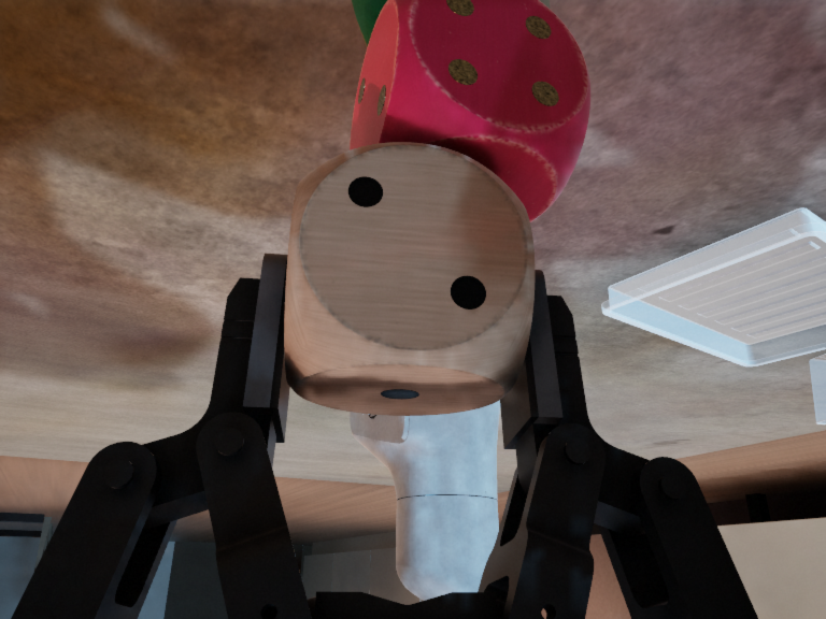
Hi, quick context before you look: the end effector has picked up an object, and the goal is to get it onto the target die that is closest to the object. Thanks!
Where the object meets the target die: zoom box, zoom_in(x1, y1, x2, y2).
zoom_in(200, 70, 690, 560)
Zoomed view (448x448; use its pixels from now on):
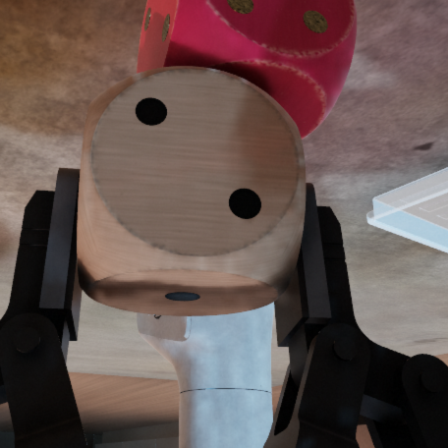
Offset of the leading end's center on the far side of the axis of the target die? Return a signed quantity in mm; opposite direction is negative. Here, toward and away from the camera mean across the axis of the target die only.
-1
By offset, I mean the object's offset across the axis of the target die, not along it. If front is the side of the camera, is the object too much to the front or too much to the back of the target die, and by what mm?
Too much to the front, 1 mm.
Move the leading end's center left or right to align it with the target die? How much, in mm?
right, 15 mm
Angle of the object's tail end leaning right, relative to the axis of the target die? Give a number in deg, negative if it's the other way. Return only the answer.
0
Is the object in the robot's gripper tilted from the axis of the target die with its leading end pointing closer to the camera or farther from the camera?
closer
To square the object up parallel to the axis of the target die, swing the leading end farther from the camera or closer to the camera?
farther
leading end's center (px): (186, 117)
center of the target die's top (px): (240, 115)
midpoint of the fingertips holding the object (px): (184, 206)
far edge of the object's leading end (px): (190, 158)
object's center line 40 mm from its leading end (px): (183, 257)
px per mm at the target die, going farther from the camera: 2.0
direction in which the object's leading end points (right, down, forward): [0.01, -0.93, 0.37]
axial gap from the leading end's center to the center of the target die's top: 1 mm
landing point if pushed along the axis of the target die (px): (186, 113)
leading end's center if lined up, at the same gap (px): (240, 119)
